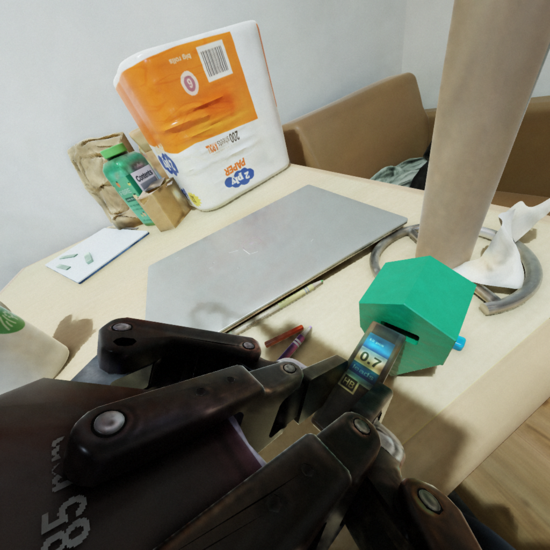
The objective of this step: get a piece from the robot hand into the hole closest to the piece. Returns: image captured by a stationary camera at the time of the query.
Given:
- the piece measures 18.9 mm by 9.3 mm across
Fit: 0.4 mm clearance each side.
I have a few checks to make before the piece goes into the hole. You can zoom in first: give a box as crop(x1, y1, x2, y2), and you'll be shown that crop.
crop(270, 270, 450, 450)
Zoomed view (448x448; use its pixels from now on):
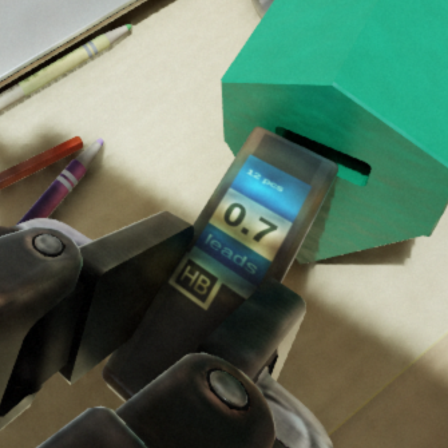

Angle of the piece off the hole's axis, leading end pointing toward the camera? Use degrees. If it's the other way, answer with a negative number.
+1

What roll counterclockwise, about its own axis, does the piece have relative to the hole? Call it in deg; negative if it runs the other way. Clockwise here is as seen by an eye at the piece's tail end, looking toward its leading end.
-4

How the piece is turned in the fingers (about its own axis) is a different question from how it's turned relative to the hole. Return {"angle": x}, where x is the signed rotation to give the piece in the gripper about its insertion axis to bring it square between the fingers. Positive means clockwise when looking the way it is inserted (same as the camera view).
{"angle": -5}

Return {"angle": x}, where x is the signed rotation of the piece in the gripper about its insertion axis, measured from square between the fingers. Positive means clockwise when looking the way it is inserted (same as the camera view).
{"angle": 5}

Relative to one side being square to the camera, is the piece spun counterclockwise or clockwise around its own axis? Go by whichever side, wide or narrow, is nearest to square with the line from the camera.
counterclockwise

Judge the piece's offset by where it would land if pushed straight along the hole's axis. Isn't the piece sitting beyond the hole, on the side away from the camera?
Yes
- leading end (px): [294, 151]
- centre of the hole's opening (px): [319, 155]
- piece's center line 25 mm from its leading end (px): [244, 238]
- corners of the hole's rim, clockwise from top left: [275, 124], [372, 165], [365, 188], [273, 147]
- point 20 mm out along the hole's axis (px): [282, 227]
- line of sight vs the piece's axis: 60°
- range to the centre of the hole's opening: 14.2 cm
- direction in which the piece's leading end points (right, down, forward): [0.65, -0.65, 0.40]

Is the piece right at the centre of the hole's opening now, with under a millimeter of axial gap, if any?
yes
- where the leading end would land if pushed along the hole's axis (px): [295, 148]
